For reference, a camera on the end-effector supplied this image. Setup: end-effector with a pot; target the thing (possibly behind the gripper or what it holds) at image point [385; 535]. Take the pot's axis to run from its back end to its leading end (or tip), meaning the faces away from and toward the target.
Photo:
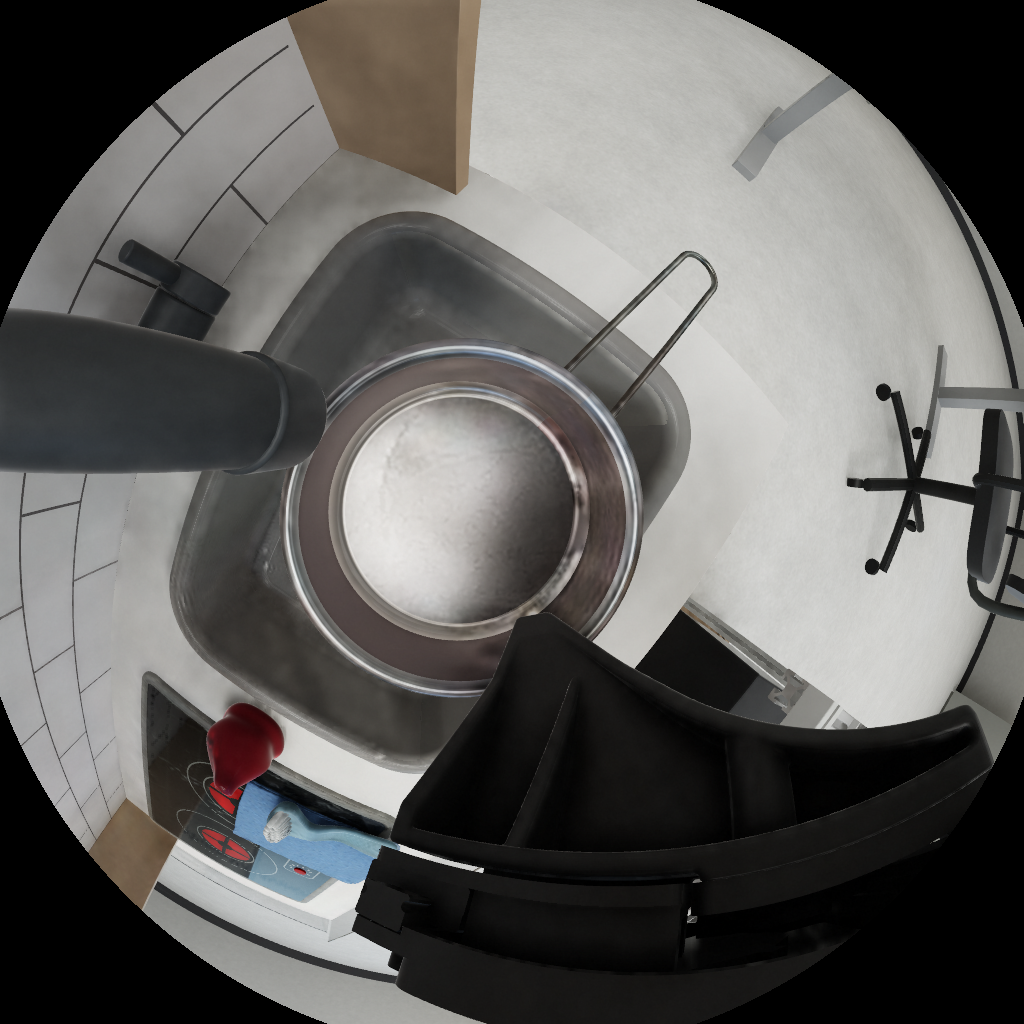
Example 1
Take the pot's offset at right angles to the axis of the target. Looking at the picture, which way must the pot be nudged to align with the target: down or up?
Down

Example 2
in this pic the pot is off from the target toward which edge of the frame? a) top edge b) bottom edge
a

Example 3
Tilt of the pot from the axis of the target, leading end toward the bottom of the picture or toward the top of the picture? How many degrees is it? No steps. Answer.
1° down

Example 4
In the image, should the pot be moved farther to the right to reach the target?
No

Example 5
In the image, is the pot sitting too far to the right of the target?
Yes

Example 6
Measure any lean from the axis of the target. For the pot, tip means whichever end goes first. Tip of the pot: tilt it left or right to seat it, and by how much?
Right by 4°

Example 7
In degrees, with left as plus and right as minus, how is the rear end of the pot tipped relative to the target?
-4°
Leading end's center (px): [460, 515]
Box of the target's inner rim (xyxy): [170, 206, 697, 779]
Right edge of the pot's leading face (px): [581, 511]
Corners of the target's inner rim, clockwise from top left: [387, 206], [697, 420], [427, 779], [170, 623]
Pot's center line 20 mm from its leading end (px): [465, 528]
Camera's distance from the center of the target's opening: 14.9 cm
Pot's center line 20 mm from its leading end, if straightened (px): [460, 529]
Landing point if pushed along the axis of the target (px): [461, 506]
